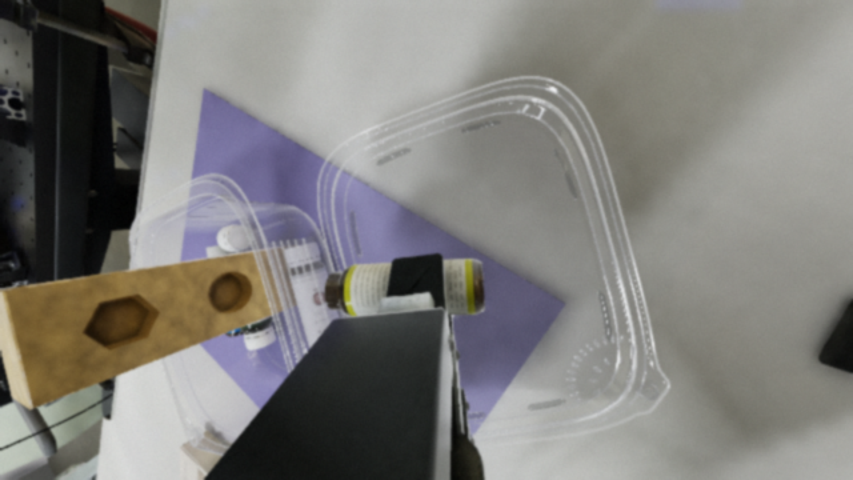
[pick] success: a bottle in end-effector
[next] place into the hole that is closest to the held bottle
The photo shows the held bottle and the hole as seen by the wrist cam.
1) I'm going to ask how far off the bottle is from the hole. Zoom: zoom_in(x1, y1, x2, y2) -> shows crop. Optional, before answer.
zoom_in(70, 50, 460, 440)
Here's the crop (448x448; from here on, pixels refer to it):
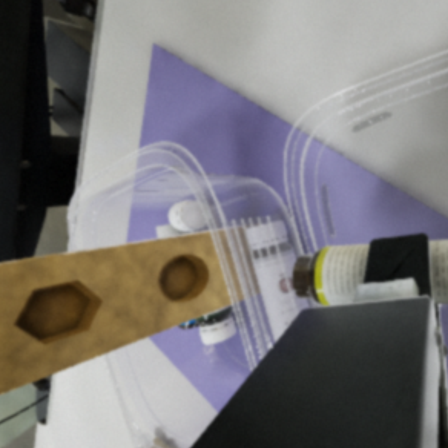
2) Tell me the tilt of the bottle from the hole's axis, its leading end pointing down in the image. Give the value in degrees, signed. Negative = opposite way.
2
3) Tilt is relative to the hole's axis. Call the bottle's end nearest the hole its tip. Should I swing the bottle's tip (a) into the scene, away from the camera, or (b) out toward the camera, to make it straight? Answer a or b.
a
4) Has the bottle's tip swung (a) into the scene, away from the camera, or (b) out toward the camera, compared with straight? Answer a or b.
b
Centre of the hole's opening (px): x=185, y=277
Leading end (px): x=304, y=276
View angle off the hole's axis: 29 degrees
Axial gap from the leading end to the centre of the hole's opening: 84.1 mm
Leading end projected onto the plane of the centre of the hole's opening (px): x=185, y=277
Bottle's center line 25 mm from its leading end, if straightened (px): x=353, y=276
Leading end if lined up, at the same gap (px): x=304, y=277
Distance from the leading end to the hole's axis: 0.4 mm
